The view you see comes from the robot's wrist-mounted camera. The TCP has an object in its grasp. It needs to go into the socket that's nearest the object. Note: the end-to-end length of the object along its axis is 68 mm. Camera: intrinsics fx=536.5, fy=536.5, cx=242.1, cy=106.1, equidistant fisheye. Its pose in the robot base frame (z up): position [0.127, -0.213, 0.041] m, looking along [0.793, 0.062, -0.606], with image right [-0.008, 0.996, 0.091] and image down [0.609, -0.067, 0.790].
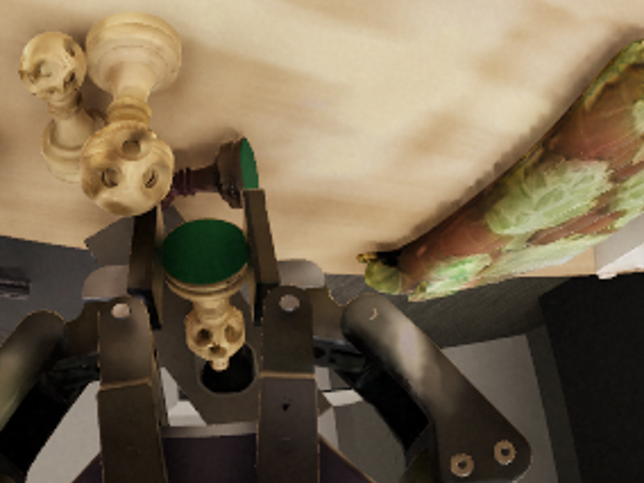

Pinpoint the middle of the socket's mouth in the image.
(226, 366)
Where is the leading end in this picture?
(219, 365)
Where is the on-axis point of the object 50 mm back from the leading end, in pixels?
(208, 287)
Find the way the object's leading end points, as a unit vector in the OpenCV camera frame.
[0.05, 0.85, 0.52]
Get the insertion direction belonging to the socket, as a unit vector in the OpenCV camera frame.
[0.00, 0.61, 0.79]
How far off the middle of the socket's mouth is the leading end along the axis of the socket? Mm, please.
Can't tell exactly from nearly end-on: probably 0 to 20 mm. A look from the side would help.
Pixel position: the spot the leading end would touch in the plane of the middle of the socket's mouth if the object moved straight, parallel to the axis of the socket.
(219, 366)
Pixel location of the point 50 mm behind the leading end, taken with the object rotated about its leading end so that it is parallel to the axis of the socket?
(214, 338)
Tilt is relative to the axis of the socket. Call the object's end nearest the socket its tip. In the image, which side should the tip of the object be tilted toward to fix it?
Left
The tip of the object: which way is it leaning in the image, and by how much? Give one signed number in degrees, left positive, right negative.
-2.8°
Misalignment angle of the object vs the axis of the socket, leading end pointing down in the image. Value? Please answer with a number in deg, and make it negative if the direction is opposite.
21.1
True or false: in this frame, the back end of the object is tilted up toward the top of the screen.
True
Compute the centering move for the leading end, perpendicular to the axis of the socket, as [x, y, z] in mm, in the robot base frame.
[0.0, 2.6, 0.2]
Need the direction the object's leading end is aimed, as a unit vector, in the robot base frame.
[0.93, 0.02, 0.36]
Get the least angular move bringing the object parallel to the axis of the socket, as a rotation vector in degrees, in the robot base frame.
[0, 21, -1]
